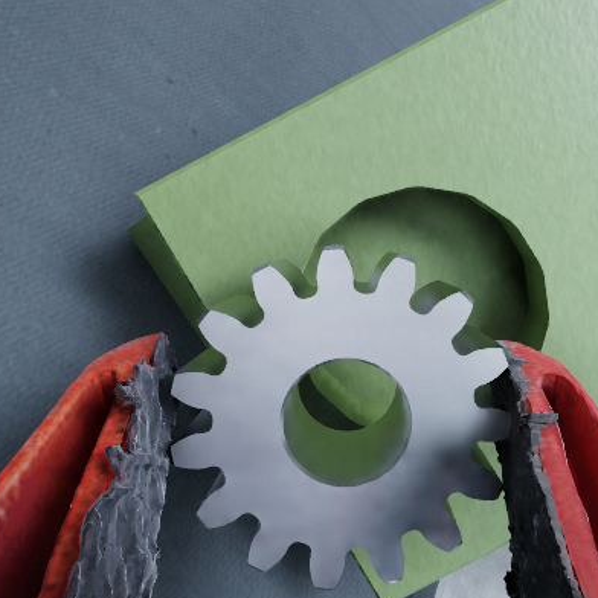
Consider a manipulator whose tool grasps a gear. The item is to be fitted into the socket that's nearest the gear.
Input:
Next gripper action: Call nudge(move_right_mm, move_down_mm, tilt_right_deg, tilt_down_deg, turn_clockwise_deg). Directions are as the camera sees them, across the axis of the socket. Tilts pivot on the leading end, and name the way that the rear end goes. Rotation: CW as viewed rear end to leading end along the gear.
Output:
nudge(12.7, -7.8, -1, 6, 0)
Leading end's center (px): (347, 382)
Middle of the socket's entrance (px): (422, 317)
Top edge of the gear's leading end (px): (344, 244)
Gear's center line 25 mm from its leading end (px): (346, 422)
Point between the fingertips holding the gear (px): (345, 380)
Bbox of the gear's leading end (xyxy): [208, 245, 482, 514]
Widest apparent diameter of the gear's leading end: 274 px
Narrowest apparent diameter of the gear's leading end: 267 px
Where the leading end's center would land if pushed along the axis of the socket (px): (348, 363)
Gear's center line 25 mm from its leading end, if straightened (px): (344, 441)
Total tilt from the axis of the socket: 6°
